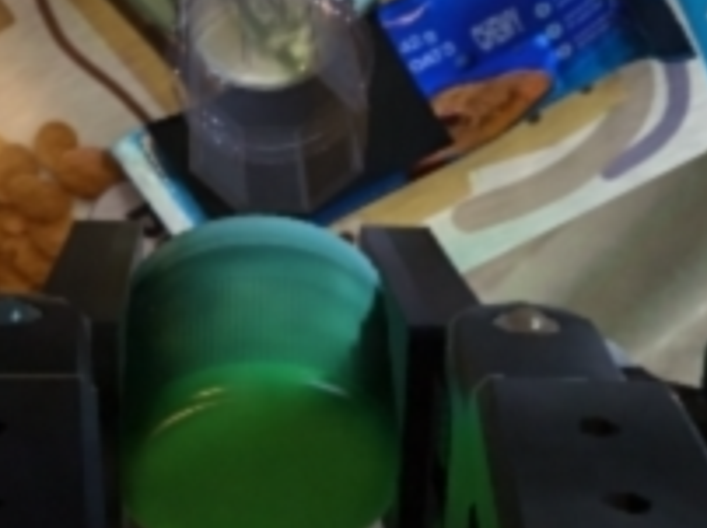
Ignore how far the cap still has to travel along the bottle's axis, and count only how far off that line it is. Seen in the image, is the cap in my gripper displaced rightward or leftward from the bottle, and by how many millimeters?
Leftward, 3.6 mm
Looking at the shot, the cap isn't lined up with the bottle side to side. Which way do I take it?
Right
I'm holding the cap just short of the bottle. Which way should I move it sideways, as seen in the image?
Right.
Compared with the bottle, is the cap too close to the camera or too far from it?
Too far
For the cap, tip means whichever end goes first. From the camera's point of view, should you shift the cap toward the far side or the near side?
The near side
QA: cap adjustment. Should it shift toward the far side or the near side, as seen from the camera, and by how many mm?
Near side, 3.9 mm
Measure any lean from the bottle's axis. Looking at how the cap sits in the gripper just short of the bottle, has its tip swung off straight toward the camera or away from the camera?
Its tip has swung 3° toward the camera.
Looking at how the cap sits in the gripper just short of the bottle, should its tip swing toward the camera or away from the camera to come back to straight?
Its tip should swing 3° away from the camera.
